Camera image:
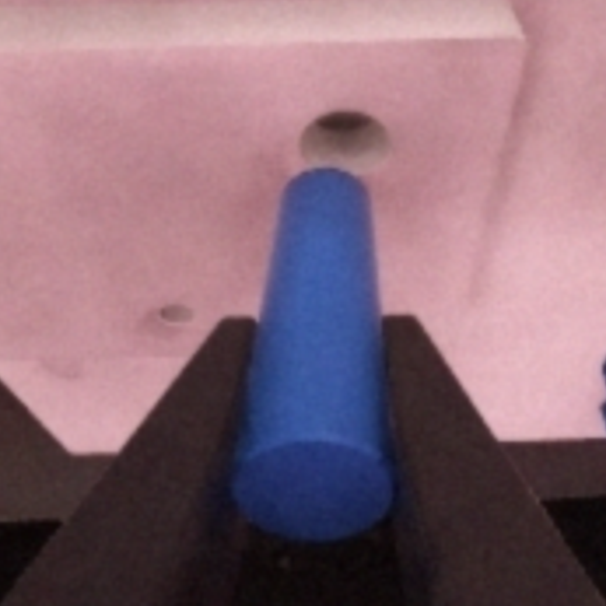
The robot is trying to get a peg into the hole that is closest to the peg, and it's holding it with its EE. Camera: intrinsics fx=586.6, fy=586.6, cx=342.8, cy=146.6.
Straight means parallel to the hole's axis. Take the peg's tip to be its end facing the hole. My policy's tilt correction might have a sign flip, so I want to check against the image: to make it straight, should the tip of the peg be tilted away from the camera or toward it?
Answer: The tip should be tilted toward the camera.

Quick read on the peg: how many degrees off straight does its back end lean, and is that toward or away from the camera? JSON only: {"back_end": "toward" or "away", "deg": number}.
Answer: {"back_end": "toward", "deg": 17}

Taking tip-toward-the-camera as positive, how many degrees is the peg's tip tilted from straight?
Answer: -17 degrees

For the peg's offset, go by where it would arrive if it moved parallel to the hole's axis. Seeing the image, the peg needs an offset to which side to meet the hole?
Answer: The right

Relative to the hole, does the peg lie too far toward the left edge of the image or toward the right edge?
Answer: It lies too far toward the left edge.

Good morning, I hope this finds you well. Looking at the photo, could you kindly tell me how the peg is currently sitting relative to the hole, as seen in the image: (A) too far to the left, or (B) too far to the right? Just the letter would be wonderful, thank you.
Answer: A
